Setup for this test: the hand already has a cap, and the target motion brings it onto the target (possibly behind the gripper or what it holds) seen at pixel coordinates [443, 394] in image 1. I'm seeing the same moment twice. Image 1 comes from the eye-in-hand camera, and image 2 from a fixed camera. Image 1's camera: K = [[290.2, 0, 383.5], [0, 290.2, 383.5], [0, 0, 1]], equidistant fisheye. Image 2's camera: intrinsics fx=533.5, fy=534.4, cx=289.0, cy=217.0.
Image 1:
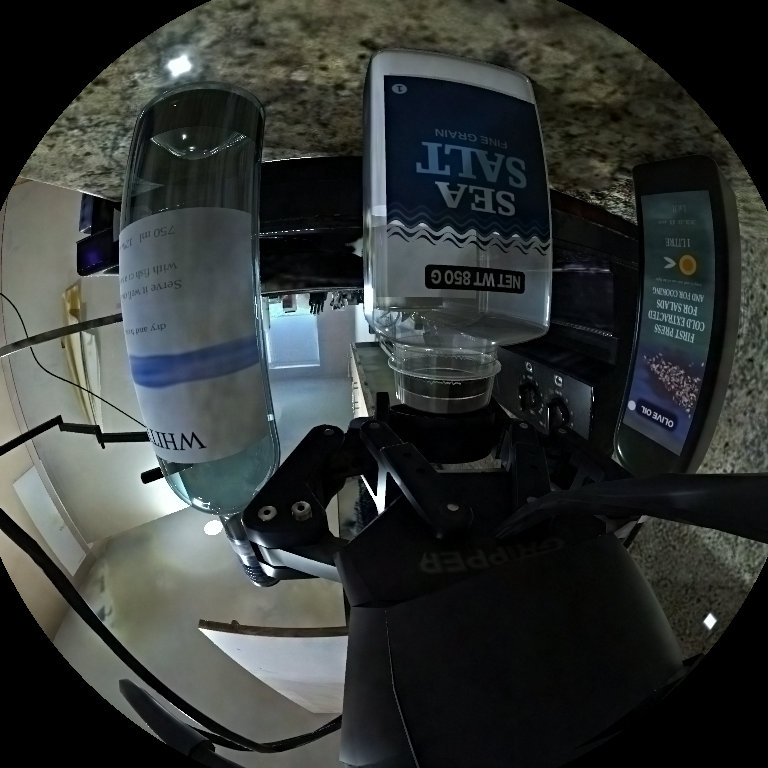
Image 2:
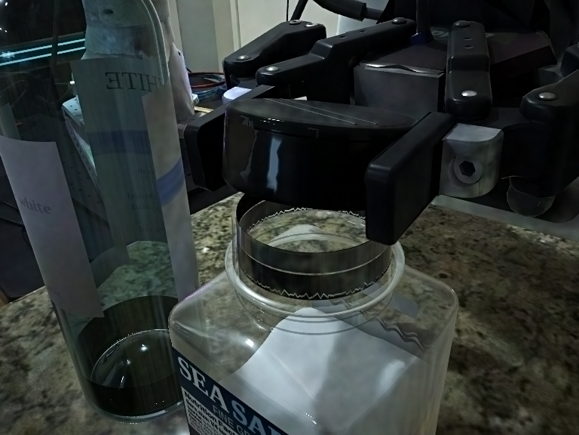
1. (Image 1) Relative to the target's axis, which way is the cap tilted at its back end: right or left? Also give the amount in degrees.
0.8° right
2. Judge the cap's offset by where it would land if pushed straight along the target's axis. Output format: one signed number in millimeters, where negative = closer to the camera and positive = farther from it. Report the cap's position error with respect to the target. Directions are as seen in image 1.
-2
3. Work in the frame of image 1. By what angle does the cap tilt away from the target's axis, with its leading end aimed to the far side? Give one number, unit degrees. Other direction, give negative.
+15.3
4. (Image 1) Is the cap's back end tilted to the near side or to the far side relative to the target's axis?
Near side
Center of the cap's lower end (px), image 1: (441, 409)
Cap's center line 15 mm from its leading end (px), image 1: (439, 437)
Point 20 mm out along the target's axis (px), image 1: (440, 429)
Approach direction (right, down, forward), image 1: [-0.01, -0.95, -0.32]
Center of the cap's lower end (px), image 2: (315, 181)
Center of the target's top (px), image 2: (313, 206)
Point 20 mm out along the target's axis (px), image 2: (313, 144)
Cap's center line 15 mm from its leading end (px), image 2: (321, 130)
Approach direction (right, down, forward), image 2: [0.03, 0.85, 0.53]
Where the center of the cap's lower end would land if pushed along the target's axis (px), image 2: (315, 202)
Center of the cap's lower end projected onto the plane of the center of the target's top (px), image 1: (442, 396)
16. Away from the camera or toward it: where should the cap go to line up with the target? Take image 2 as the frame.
Toward it
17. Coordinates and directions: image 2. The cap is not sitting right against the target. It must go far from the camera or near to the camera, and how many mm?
Near to the camera, by 2 mm.
